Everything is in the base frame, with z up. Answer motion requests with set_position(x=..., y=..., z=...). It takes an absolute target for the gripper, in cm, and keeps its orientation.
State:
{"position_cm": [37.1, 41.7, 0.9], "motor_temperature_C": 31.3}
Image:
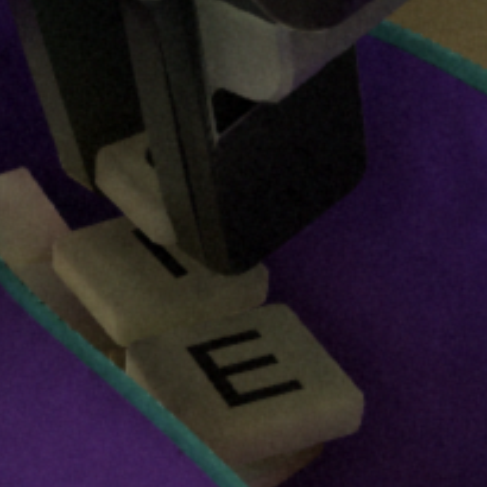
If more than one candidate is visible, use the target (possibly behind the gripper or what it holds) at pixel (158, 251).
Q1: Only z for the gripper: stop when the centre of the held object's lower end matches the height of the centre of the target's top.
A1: set_position(x=37.1, y=41.7, z=0.4)
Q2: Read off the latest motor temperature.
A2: 31.3 C
